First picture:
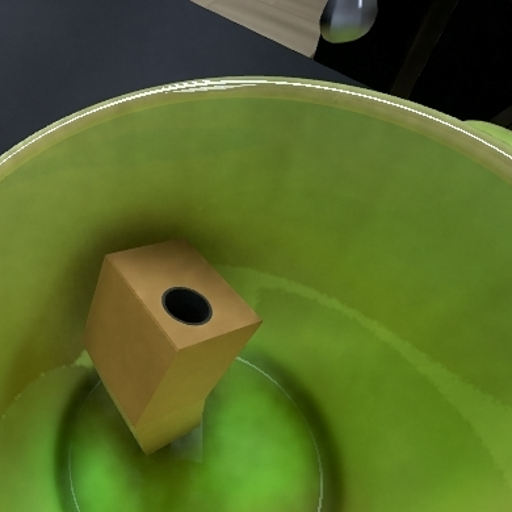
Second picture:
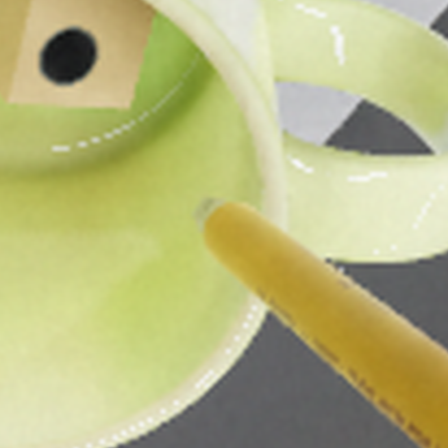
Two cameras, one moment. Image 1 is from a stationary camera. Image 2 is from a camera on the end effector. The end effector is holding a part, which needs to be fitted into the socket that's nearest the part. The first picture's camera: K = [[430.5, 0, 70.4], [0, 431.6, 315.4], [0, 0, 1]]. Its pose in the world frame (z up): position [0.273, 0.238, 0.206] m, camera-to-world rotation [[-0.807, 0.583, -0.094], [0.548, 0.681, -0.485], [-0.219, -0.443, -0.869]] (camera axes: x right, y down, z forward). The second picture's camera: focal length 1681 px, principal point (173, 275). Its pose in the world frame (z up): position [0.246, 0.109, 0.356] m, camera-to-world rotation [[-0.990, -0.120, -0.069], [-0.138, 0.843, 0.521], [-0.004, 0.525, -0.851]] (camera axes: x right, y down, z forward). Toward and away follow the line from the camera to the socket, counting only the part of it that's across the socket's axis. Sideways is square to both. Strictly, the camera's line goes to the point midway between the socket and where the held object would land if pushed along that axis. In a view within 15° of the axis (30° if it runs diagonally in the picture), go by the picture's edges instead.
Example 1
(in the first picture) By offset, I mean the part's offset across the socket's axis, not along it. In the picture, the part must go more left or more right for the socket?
More left
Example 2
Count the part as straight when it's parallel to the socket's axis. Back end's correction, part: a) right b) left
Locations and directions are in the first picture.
a
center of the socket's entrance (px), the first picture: (187, 305)
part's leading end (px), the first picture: (344, 39)
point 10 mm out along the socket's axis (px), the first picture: (208, 265)
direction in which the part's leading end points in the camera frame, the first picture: [0.22, 0.74, 0.63]
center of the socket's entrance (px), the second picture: (68, 56)
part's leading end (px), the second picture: (208, 212)
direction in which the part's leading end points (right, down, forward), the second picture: [-0.23, -0.24, 0.94]
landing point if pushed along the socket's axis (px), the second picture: (75, 63)
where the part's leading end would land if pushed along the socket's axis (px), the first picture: (195, 307)
